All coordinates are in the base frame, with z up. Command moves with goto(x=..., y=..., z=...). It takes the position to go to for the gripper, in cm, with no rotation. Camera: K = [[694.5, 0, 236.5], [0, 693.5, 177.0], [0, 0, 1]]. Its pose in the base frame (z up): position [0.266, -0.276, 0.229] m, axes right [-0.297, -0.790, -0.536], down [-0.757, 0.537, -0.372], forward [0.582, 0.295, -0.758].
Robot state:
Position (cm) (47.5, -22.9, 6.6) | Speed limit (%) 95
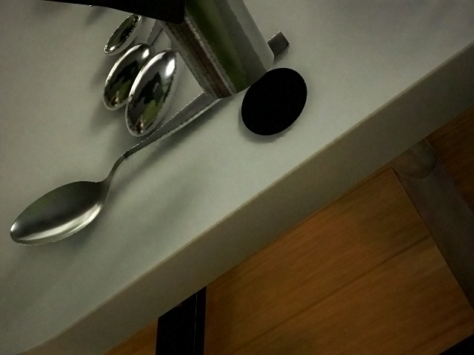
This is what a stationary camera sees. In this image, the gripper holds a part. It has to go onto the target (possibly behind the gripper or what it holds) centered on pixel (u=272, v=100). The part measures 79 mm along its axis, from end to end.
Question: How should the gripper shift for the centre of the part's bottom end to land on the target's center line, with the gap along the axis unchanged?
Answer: goto(x=47.7, y=-23.0, z=6.6)
